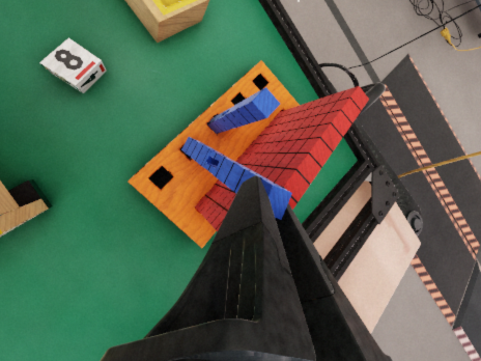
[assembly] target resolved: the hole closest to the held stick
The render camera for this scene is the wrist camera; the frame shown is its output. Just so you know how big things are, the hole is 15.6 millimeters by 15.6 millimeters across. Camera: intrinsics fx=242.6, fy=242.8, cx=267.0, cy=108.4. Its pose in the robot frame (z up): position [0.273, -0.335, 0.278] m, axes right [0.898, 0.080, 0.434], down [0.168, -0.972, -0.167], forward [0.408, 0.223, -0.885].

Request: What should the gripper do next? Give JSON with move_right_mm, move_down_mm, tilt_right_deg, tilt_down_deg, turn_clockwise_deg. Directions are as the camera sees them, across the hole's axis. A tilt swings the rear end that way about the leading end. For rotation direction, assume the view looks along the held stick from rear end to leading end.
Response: {"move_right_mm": 0.7, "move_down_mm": 2.9, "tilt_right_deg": -9, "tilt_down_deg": -13, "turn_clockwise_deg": 21}
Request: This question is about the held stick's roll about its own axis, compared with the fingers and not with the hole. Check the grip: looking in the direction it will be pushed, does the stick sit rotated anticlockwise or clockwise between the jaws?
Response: It sits rotated anticlockwise between the jaws.
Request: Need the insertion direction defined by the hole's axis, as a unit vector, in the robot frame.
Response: [0.00, 0.00, -1.00]
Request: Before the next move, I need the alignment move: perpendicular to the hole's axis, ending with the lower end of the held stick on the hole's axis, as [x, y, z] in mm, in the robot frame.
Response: [0.9, -2.8, 0.0]
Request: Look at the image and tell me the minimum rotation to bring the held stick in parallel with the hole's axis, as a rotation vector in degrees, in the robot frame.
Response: [-12, -10, 0]
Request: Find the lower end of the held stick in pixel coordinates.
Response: x=191, y=145
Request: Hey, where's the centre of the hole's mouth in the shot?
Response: x=191, y=149
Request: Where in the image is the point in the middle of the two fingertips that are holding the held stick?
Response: x=264, y=185
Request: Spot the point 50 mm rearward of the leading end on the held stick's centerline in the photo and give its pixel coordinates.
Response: x=210, y=158
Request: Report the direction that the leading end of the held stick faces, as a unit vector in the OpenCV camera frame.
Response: [-0.56, -0.07, 0.83]
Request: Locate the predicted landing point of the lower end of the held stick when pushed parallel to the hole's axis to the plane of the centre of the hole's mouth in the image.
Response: x=190, y=146
